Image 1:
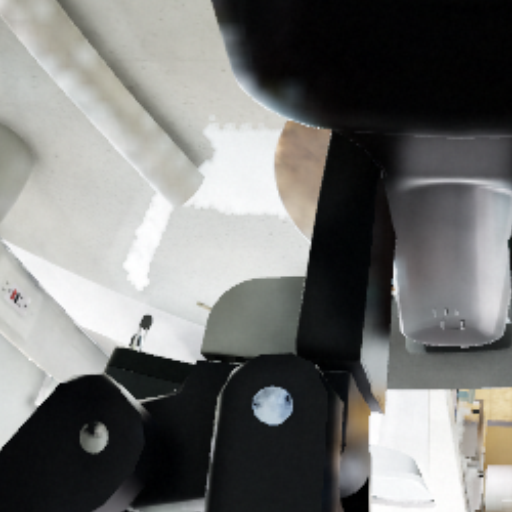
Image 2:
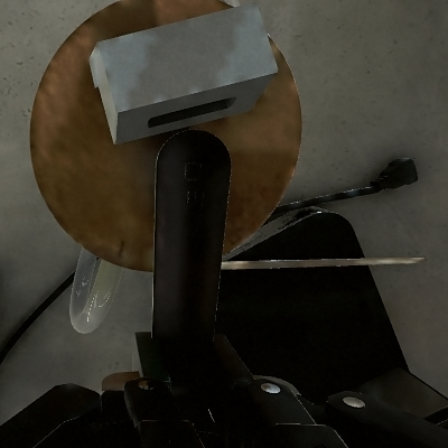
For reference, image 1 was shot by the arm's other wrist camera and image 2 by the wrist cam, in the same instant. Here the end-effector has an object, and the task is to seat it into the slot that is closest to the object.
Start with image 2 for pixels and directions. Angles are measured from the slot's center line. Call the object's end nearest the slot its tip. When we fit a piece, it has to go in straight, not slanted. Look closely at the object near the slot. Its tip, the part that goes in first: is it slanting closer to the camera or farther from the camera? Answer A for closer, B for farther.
A
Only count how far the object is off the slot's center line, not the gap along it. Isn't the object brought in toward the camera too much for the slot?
Yes
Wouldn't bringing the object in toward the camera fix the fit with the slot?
No
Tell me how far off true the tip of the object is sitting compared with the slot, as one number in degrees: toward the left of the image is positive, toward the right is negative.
-20°
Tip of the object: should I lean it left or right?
Left.
